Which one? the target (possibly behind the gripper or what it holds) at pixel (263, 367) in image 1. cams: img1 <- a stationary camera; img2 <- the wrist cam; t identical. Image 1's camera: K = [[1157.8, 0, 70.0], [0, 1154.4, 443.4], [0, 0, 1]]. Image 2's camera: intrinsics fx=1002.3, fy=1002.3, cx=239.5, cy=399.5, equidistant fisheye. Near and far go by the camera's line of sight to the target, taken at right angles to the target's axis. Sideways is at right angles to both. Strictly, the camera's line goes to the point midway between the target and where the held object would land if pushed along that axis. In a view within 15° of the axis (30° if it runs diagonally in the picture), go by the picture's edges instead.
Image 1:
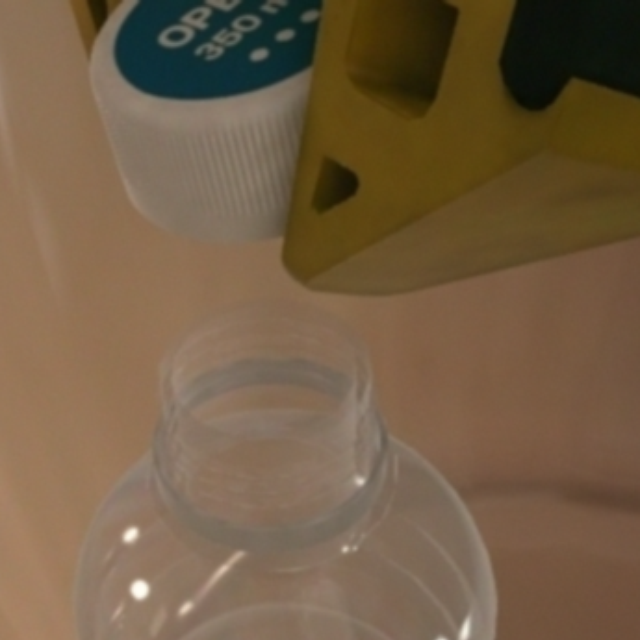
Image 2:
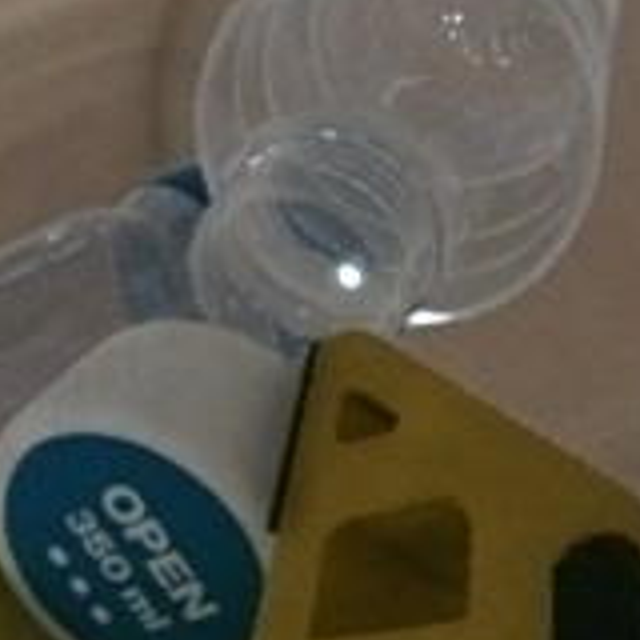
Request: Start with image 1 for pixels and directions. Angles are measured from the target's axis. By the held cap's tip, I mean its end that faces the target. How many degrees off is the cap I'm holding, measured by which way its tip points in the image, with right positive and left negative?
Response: 8°
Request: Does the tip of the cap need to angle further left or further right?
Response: Further left
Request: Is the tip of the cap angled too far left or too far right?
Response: Too far right
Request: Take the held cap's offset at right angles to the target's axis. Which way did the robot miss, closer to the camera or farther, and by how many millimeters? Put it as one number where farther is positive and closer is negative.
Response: +2.6 mm
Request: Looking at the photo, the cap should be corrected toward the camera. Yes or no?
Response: Yes
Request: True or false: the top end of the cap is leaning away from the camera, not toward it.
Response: False
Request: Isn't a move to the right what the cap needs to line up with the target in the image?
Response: No
